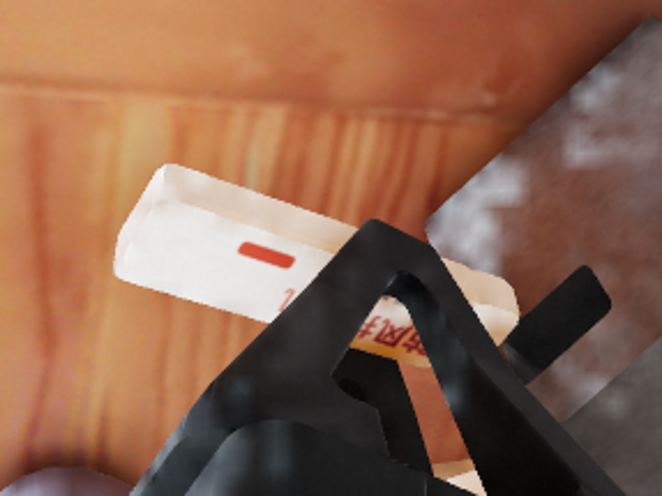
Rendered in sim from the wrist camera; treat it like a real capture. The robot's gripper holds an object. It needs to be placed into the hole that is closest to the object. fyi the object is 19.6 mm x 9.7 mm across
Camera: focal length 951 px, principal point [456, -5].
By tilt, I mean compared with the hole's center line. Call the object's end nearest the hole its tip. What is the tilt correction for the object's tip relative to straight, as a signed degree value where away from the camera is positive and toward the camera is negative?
+8°
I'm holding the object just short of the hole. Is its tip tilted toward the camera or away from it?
Toward the camera.
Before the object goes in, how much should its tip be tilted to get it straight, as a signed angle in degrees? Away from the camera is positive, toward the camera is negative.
+8°
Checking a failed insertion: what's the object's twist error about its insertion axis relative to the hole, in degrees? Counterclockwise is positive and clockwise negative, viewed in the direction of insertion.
-9°
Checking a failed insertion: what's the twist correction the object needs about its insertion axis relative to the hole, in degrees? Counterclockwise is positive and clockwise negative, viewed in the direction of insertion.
9°
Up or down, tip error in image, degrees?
Up 17°
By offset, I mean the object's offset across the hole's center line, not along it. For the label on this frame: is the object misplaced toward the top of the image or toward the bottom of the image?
Bottom
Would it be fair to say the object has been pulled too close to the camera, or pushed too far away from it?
pushed
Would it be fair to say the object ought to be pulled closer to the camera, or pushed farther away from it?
pulled
